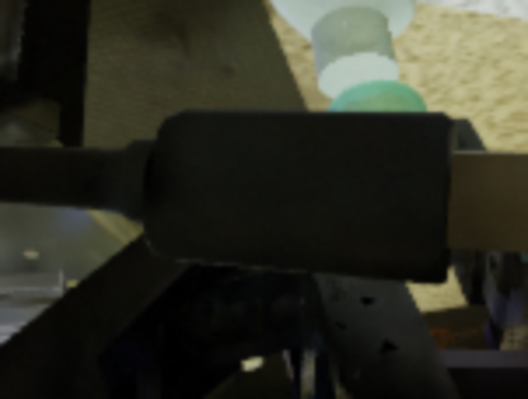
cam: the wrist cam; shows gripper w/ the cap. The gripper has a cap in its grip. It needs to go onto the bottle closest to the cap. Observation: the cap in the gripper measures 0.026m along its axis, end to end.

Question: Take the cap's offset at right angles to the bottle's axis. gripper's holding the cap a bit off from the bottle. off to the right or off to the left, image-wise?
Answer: to the right
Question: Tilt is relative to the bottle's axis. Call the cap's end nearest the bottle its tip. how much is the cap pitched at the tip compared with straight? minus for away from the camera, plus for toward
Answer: -14°
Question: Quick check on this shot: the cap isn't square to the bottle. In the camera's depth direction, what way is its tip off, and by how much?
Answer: Away from the camera, 14°
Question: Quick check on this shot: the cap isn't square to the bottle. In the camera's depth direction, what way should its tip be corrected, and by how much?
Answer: Toward the camera, 14°
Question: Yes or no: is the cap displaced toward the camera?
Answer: No
